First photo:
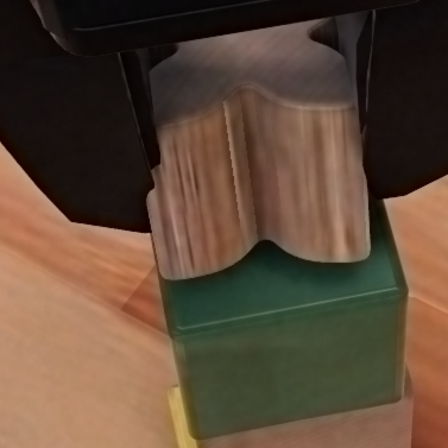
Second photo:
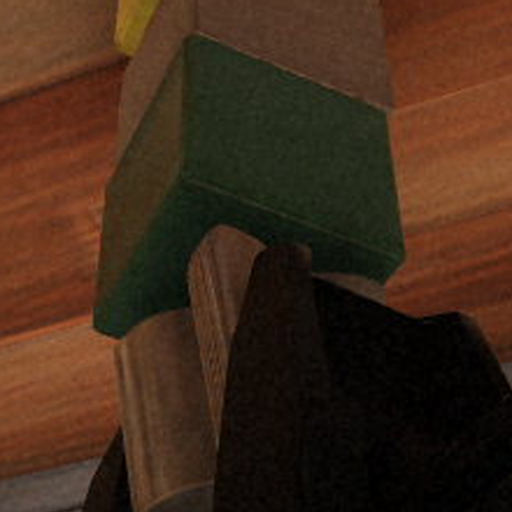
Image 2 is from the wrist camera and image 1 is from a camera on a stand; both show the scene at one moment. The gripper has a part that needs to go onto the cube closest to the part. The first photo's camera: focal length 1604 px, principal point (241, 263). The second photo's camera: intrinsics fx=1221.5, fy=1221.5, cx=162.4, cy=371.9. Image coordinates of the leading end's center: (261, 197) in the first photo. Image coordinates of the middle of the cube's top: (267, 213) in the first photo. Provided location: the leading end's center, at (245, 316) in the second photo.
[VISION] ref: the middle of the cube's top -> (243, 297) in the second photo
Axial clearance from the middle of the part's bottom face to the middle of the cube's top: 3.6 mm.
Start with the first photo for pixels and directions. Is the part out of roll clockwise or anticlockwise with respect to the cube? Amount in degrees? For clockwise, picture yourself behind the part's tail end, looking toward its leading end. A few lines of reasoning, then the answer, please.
Across its leading end, its midline runs from (159, 208) to (365, 187)
Matched to the cube, that would run from (160, 217) to (363, 178)
So it's rolled about 7° clockwise
So: clockwise, 7°
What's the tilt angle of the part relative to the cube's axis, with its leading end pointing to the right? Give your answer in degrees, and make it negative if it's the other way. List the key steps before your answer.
Leading end at (261, 197)
20 mm back along its center line: (246, 70)
If it were straight, that would be at (252, 93)
The difference has a component of 4.0 px to the left
At about 9.17 px/mm, that's 4.0 / 9.17 = 0.4 mm
Its tail end leans asin(0.4 / 20) = 1° that way, so its leading end points to the right
So: +1
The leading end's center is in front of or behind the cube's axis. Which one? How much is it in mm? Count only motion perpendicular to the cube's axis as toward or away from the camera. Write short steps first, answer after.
The first photo: leading end at (261, 197), cube at (267, 213)
The second photo: leading end at (245, 316), cube at (243, 297)
Let g be the gap along the axis, d the offset away from the first photo's camera, and s the offset to the right in the first photo
s ≈ -0.5 mm
In the first photo it looks 1.9 mm out along the axis: 0.56 g + 0.83 d = 1.9
In the second photo it looks 0.2 mm across the axis (right is positive): 0.83 d - 0.55 s = 0.2
Solving: g = 3.5 mm, d = -0.1 mm
So: in front, 0.1 mm
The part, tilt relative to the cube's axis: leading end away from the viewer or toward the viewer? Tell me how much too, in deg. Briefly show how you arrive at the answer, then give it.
If it were straight, the part would be seen about 35° from end-on
It's seen about 44° from end-on
Its tail end leans 44 - 35 = 9° away from the viewer, so its leading end points toward the viewer
So: toward, 9°
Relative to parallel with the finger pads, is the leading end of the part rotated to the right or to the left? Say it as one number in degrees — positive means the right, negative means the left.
-1
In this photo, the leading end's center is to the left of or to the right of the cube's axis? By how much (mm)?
left, 0.5 mm
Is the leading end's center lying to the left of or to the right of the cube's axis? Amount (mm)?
left, 0.5 mm
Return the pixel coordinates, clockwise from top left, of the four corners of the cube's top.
(132, 140), (357, 99), (411, 292), (168, 338)
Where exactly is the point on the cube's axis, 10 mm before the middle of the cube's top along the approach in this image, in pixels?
(262, 165)
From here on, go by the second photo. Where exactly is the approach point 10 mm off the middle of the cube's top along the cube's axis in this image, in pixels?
(244, 359)
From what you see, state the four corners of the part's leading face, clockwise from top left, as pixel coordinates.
(215, 218), (389, 279), (269, 398), (105, 353)
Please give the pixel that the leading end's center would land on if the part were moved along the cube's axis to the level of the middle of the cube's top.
(244, 295)
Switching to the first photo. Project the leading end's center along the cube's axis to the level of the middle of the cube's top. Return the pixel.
(263, 214)
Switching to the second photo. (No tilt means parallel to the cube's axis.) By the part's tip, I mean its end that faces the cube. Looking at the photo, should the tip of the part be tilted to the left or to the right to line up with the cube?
To the right.
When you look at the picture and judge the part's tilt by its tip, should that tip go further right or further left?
The tip should go further right.
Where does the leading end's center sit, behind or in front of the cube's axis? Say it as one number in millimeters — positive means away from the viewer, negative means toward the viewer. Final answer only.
-0.4
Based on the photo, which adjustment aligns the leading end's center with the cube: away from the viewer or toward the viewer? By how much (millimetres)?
away, 0.4 mm
